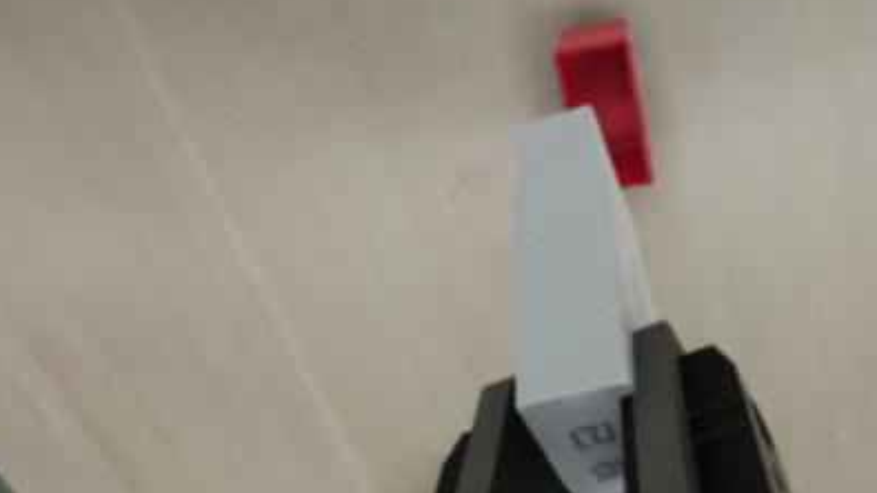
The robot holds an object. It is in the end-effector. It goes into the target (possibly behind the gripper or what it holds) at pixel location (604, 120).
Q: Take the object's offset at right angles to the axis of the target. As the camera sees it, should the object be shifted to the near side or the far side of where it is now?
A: the near side

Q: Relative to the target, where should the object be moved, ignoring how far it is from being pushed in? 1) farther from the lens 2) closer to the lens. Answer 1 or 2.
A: 2

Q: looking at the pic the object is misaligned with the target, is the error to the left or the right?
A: to the left

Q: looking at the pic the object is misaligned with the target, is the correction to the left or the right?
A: to the right

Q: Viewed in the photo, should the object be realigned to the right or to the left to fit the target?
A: Right

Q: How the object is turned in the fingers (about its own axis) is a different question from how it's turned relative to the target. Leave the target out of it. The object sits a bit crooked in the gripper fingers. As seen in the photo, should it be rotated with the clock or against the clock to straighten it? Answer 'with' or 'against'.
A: against

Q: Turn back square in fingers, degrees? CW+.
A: -9°

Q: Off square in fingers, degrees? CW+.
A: +9°

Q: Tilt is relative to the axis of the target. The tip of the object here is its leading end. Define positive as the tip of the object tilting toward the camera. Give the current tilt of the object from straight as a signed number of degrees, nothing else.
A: 11

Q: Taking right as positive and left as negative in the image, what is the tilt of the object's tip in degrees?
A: -7°

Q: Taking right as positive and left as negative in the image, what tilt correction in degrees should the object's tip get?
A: 7°

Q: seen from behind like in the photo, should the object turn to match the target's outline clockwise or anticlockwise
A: clockwise
